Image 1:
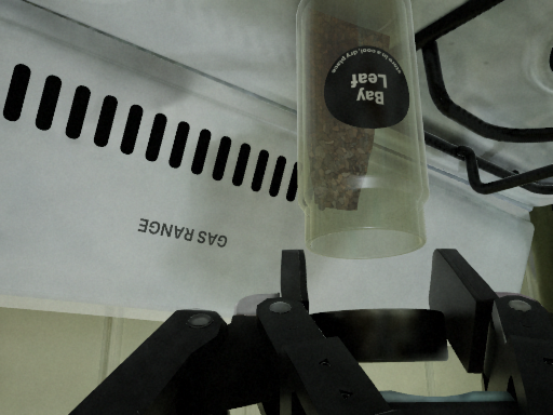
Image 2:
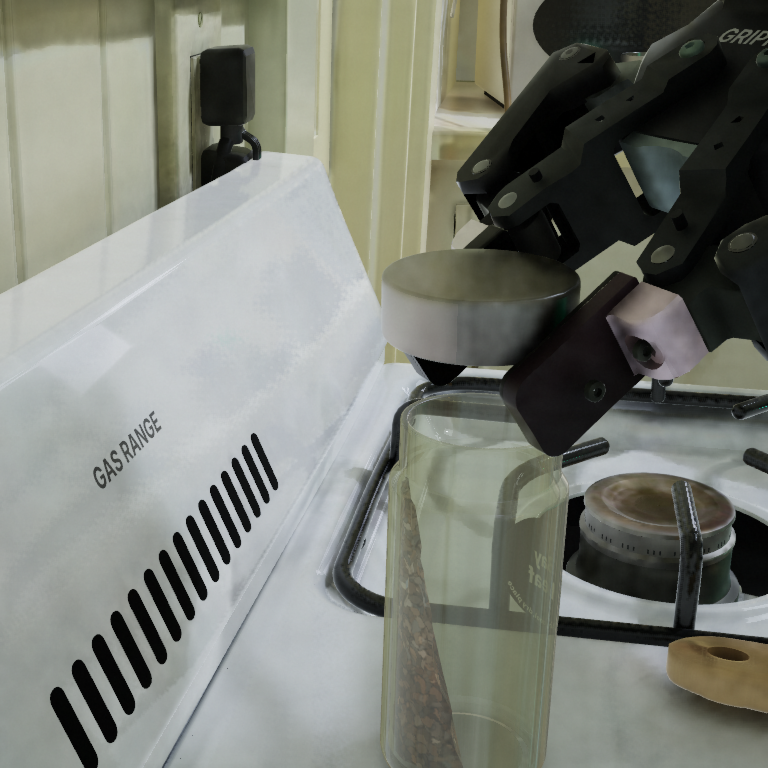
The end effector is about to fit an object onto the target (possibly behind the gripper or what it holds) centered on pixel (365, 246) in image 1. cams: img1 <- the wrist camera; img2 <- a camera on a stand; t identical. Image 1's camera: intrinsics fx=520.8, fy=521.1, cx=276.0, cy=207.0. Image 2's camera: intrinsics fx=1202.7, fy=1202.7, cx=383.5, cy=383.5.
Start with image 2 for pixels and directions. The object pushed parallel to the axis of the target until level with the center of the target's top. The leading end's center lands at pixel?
[474, 422]
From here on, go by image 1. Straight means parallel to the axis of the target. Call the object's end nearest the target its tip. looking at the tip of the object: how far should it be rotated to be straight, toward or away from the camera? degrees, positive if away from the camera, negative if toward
+2°
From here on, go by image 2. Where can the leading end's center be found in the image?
[478, 333]
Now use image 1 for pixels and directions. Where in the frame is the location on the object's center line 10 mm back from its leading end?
[372, 348]
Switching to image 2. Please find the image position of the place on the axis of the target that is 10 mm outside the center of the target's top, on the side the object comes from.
[484, 378]
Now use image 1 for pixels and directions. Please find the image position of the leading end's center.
[370, 315]
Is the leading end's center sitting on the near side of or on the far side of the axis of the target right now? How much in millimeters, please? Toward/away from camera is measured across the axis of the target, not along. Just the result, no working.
3 mm to the far side
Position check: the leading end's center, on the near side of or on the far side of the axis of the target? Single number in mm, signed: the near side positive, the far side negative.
-3
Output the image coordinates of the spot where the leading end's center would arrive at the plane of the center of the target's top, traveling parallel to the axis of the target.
[366, 248]
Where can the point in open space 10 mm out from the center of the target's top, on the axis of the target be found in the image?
[366, 277]
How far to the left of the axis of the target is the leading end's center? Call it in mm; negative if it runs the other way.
-1
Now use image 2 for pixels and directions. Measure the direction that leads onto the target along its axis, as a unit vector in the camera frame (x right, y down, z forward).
[-0.02, 0.94, 0.33]
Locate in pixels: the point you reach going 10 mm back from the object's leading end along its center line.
[480, 290]
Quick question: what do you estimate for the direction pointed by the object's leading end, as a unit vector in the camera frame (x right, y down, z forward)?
[0.00, 0.93, 0.36]
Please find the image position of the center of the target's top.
[482, 419]
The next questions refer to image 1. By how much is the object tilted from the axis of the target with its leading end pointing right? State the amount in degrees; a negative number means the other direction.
-1
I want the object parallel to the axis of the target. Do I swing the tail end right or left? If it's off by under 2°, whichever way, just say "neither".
neither
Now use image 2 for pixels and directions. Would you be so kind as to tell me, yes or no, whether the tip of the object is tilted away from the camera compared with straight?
Yes
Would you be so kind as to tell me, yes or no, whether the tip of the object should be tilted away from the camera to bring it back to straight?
No
